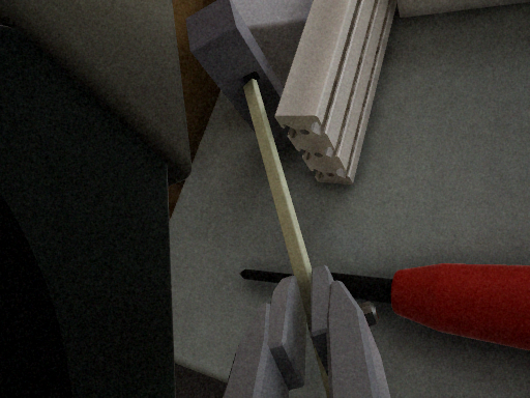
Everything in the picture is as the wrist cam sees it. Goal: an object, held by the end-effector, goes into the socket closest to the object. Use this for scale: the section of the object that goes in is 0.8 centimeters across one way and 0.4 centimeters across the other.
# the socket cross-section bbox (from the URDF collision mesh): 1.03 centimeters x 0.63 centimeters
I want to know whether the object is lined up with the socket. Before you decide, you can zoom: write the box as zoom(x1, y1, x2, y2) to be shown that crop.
zoom(190, 50, 300, 160)
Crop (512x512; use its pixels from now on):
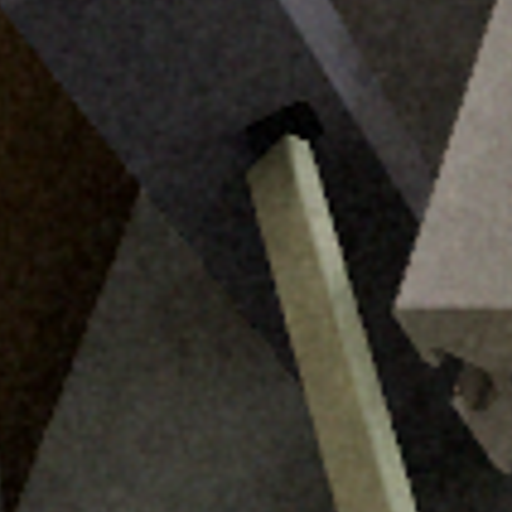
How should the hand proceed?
Tilt the object's tail end 6° towards the camera, pivoting on its leading end. Twist it 24° clockwise, as seen from its tail end. Shift the object 1 mm towards the camera. Then push it straight in.
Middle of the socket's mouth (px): (276, 136)
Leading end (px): (276, 156)
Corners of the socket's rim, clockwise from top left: (225, 138), (304, 97), (328, 133), (250, 173)
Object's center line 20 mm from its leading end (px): (314, 291)
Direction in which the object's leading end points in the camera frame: [-0.23, -0.87, 0.44]
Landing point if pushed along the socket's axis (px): (273, 143)
